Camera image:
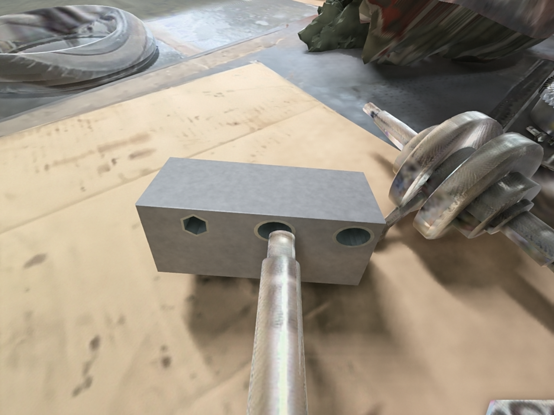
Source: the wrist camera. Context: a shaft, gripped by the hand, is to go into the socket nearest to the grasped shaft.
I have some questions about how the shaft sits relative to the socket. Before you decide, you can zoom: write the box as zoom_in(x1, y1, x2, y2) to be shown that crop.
zoom_in(180, 210, 370, 400)
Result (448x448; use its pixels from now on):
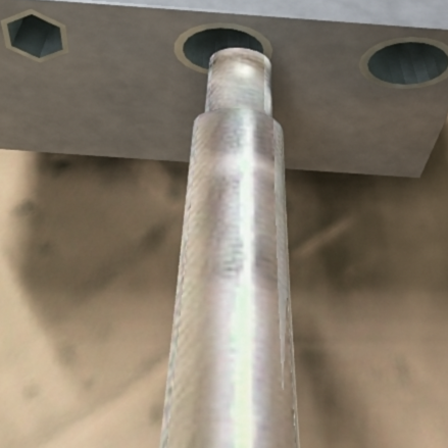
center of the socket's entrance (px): [223, 50]
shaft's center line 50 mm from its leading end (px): [231, 324]
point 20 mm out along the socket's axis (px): [219, 124]
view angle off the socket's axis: 44 degrees
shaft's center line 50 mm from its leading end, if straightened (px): [235, 319]
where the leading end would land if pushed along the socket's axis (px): [240, 43]
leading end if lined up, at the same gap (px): [222, 70]

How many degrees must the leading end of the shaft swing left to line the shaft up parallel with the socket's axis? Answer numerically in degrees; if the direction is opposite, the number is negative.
1

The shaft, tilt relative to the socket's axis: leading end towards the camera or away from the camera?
towards

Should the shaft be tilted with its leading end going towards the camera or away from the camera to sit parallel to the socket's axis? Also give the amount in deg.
away, 2 degrees

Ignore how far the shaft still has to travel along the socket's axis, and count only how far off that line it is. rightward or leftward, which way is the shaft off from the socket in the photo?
rightward

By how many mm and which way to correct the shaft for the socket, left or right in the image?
3.6 mm left

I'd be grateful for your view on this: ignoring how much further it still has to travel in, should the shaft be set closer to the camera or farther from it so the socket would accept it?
farther

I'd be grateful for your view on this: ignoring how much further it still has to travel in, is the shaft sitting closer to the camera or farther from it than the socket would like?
closer
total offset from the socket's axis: 4.3 mm
